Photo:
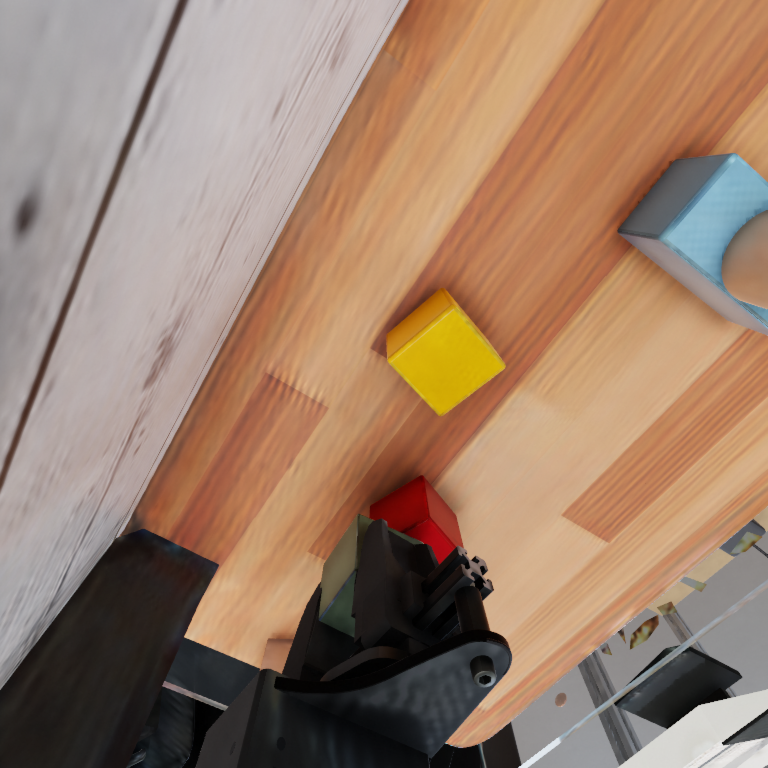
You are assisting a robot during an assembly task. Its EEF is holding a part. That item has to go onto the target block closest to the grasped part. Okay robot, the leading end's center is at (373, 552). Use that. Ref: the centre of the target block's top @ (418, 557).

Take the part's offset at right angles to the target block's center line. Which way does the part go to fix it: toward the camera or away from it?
Away from the camera, 7 mm.
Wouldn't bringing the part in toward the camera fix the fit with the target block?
No
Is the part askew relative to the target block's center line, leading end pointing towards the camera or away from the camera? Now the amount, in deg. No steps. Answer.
away, 1.1°
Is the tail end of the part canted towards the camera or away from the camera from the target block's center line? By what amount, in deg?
towards, 1.1°
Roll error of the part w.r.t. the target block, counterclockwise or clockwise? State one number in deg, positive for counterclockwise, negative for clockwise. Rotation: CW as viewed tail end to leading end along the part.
23.9
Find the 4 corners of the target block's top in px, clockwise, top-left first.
(366, 552), (428, 516), (468, 563), (408, 595)
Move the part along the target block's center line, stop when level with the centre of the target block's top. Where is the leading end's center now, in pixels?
(373, 545)
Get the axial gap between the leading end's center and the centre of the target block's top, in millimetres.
4 mm
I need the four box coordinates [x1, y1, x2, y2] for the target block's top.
[366, 516, 468, 595]
